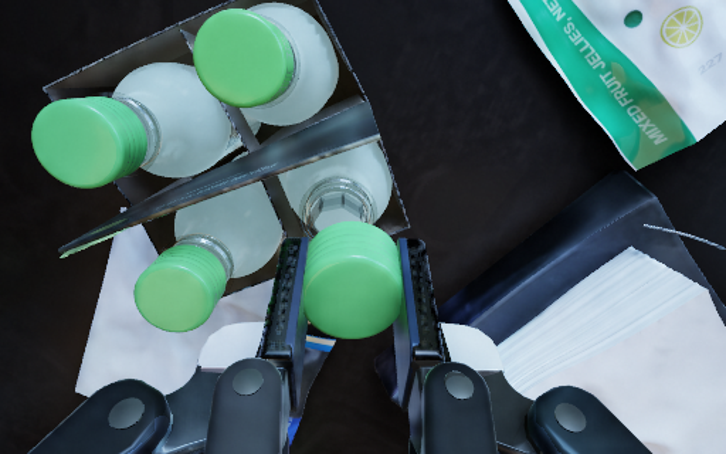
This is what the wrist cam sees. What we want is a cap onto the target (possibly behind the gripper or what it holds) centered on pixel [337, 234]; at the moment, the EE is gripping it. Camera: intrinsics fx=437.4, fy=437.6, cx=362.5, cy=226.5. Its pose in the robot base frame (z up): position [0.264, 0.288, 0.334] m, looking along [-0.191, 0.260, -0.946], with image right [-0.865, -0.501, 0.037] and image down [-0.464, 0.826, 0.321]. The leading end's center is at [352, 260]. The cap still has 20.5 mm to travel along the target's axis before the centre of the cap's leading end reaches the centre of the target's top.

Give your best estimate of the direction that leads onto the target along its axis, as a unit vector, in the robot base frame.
[0.00, 0.00, -1.00]
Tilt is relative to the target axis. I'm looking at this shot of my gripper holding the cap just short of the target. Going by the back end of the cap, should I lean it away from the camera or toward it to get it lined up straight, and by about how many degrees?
Toward the camera, 9.8°
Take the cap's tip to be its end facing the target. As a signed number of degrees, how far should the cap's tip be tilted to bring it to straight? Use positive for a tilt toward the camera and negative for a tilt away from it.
-9.8°
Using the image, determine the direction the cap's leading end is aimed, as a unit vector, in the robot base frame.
[0.07, -0.16, -0.99]
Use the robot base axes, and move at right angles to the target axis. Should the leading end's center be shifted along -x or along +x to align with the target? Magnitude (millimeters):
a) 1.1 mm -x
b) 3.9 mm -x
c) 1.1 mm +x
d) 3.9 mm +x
d
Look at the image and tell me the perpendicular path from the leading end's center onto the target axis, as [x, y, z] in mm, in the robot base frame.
[3.9, 1.9, 0.0]
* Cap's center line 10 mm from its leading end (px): [351, 282]
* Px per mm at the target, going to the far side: 3.0
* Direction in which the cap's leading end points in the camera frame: [-0.02, -0.48, 0.88]
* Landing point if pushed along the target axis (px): [351, 234]
